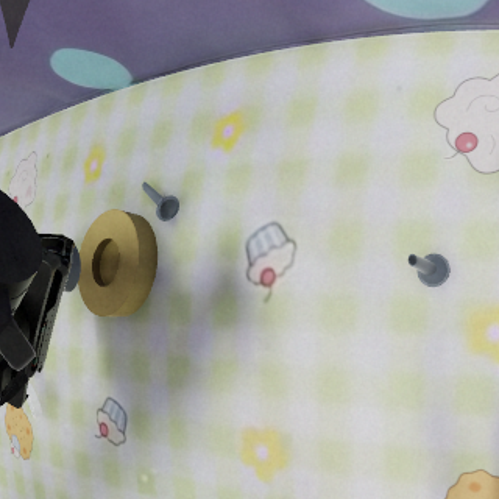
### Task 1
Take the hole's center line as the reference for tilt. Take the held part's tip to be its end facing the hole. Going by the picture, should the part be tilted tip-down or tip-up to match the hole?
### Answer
tip-down
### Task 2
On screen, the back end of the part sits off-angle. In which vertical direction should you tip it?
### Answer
Up
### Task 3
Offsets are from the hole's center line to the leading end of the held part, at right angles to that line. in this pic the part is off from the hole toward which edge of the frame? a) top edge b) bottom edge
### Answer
b
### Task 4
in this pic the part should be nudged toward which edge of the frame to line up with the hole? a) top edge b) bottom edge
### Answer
a
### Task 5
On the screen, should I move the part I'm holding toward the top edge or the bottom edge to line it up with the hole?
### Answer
top
